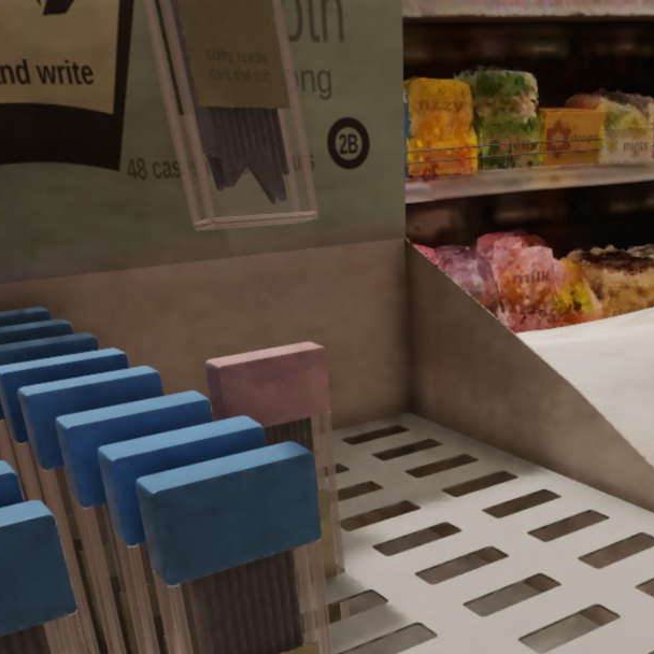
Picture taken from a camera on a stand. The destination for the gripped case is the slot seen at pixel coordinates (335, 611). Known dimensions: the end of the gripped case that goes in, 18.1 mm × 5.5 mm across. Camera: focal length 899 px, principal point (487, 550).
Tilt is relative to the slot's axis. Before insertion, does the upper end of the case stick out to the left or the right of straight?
left
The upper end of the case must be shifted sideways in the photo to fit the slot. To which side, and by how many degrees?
Right, 5°
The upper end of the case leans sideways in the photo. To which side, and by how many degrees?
Left, 5°
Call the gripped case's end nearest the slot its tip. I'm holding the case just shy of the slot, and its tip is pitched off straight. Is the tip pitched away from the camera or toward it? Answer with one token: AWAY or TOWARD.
TOWARD
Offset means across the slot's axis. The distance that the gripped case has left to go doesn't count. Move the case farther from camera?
No
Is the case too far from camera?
Yes
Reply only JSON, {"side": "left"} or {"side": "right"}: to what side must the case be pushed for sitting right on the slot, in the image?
{"side": "right"}
